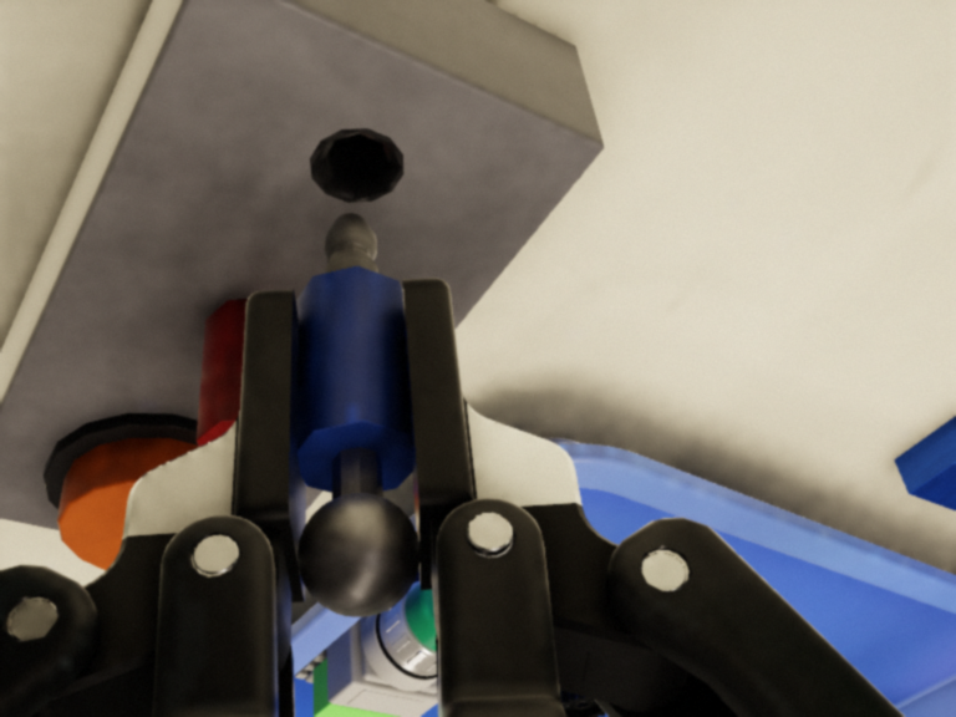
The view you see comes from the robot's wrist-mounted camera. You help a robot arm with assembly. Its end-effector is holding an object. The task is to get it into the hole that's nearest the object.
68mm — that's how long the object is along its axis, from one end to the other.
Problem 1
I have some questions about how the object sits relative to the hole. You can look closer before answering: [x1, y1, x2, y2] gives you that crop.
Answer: [180, 60, 500, 380]
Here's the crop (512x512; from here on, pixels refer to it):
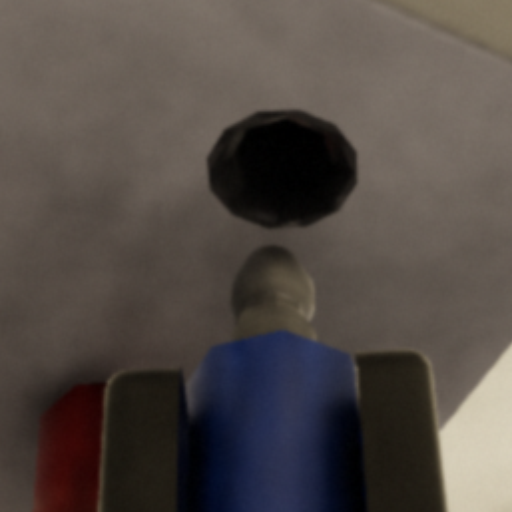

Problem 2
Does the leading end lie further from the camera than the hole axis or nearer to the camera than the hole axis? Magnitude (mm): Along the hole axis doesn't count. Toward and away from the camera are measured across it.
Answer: Further, 2.4 mm

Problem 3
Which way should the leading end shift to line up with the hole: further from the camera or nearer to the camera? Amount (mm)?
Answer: Nearer, 2.4 mm

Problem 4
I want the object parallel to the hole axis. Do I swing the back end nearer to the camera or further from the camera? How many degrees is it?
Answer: 0°

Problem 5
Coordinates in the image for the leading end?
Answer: [271, 262]

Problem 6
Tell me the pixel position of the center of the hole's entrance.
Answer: [282, 170]

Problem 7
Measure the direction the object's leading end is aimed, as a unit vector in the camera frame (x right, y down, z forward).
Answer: [-0.09, -0.75, 0.65]

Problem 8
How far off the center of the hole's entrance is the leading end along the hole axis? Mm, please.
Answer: 11.2 mm

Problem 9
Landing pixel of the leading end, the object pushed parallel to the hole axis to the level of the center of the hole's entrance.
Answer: [268, 189]

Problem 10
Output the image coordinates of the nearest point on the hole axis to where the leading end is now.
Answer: [286, 243]
